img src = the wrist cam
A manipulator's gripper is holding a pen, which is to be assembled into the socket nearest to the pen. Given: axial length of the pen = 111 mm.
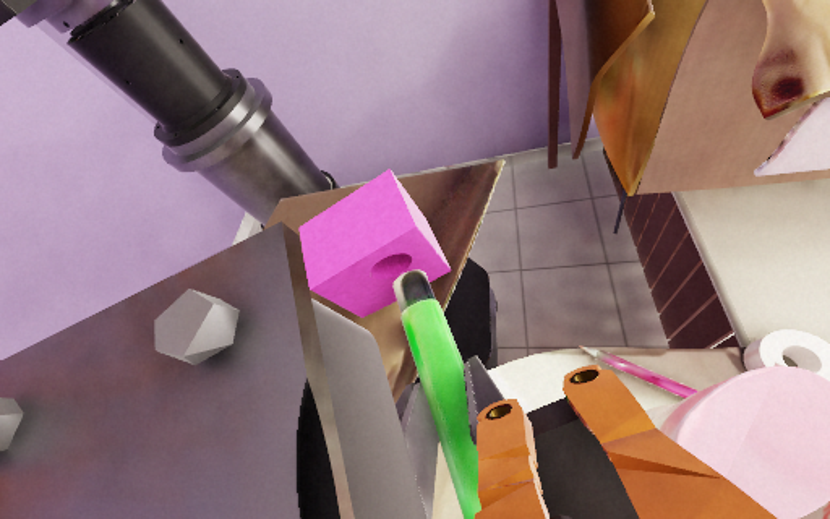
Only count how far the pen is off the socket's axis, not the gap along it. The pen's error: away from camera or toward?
Away from the camera.
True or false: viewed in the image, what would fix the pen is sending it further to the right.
False
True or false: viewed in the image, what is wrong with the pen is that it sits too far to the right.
True
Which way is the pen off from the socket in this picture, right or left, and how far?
Right, 6.6 mm
